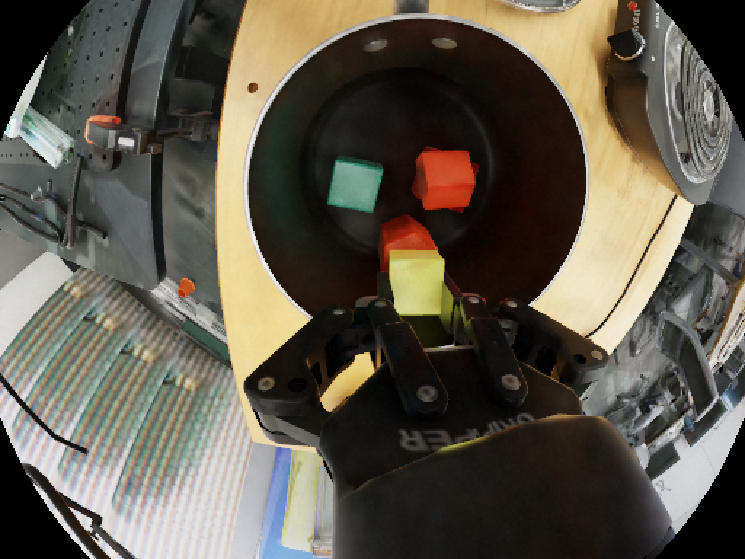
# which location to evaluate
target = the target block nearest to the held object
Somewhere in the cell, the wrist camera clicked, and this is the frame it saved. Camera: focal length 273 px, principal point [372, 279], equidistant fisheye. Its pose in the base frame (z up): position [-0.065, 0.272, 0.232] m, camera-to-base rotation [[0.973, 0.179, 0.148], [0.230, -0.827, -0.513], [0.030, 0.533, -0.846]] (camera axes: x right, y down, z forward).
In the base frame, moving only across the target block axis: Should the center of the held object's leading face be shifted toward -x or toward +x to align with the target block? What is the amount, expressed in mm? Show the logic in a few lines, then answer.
Move to the right ≈ 0.6 mm, along [0.85, 0.53, 0.00]
Move away from the viewer ≈ -2.7 mm, along [0.53, -0.85, 0.00]
x: 0.6 × 0.85 + -2.7 × 0.53 = -0.9 mm
Answer: -x, 0.9 mm

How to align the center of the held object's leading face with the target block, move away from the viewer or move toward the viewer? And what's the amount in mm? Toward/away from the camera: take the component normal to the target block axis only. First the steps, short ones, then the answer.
Leading end at [412, 274], target block at [409, 261]
Gap along the axis ≈ 13.1 mm
Pushed straight on, it lands at [409, 264]
Its miss has a component of 3.4 px away from the viewer
Scale that way ≈ 1.26 px/mm
Offset = 3.4 / 1.26 = 2.7 mm
Answer: toward, 2.7 mm

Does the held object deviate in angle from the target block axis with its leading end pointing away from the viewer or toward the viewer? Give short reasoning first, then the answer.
Leading end at [412, 274]
20 mm back along its center line: [415, 284]
If it were straight, that would be at [417, 292]
The difference has a component of 7.8 px toward the viewer
At about 1.4 px/mm, that's 7.8 / 1.4 = 5.6 mm
Its back end leans asin(5.6 / 20) = 16° that way, so its leading end points away from the viewer
Answer: away

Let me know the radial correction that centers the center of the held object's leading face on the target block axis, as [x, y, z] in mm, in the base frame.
[-0.9, 2.6, 0.0]

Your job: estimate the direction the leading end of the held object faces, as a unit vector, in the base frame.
[0.15, -0.24, -0.96]

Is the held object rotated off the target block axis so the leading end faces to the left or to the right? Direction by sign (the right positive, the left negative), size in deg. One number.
0

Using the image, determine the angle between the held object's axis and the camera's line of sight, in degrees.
16°

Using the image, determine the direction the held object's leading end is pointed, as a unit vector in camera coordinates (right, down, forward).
[0.06, -0.29, 0.96]
